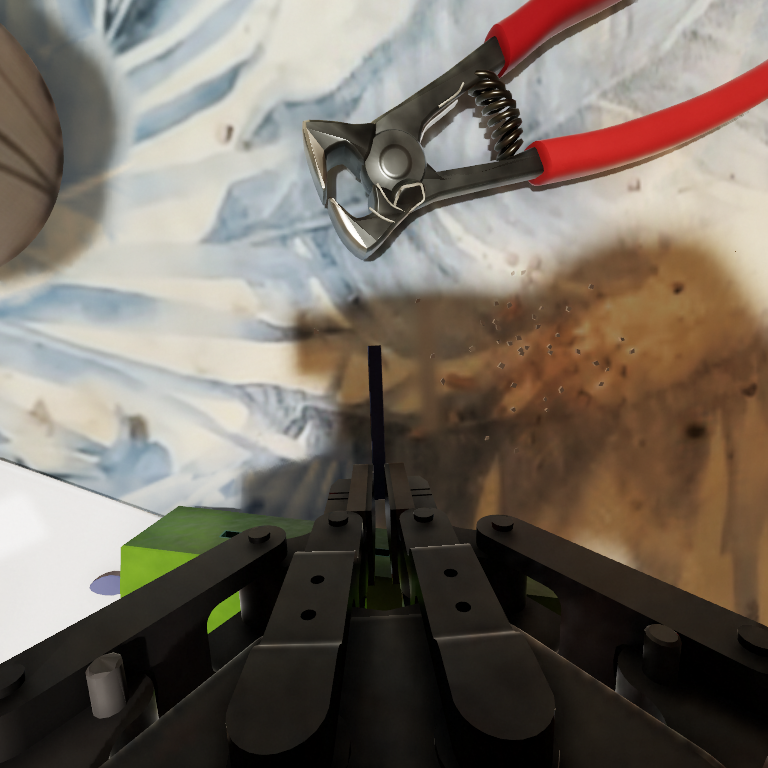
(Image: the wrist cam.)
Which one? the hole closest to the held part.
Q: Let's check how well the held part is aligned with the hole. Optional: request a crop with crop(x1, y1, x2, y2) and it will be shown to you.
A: crop(260, 390, 480, 610)
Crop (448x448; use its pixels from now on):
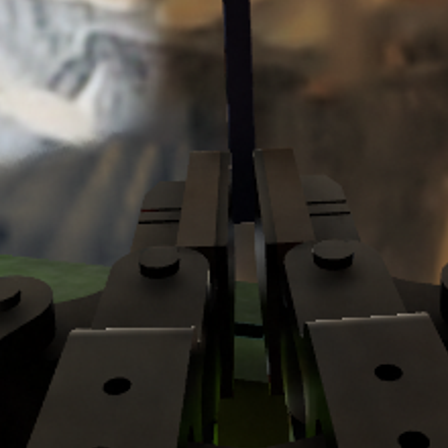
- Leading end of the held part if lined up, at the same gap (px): (257, 220)

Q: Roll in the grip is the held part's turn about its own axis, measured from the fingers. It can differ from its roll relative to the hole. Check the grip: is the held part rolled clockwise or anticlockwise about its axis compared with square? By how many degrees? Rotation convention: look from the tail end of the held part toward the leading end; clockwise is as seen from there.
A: Hard to tell from this view: somewhere between 5.0° clockwise and 31.0° anticlockwise. A closer look or another angle would help.

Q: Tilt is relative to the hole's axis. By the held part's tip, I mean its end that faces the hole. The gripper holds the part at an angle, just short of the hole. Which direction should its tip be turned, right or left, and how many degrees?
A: Left, 6.5 degrees

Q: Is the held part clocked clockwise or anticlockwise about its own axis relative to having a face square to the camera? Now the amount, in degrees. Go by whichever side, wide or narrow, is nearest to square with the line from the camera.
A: Unclear from this view: somewhere between 19.0° clockwise and 18.0° anticlockwise. A closer look or another angle would help.
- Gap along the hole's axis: 19.6 mm
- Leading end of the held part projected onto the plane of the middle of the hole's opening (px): (236, 330)
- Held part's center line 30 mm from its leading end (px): (237, 43)

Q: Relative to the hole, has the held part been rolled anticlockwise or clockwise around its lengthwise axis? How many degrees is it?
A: Hard to tell from this view: somewhere between 10.0° clockwise and 27.0° anticlockwise. I'd look again from closer, or from another side.
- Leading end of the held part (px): (244, 220)

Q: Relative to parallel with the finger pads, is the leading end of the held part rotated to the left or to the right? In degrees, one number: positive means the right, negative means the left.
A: 0.0
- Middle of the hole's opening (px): (248, 330)
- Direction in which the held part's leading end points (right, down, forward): [0.04, 1.00, 0.07]
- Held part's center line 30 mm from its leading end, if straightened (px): (258, 44)
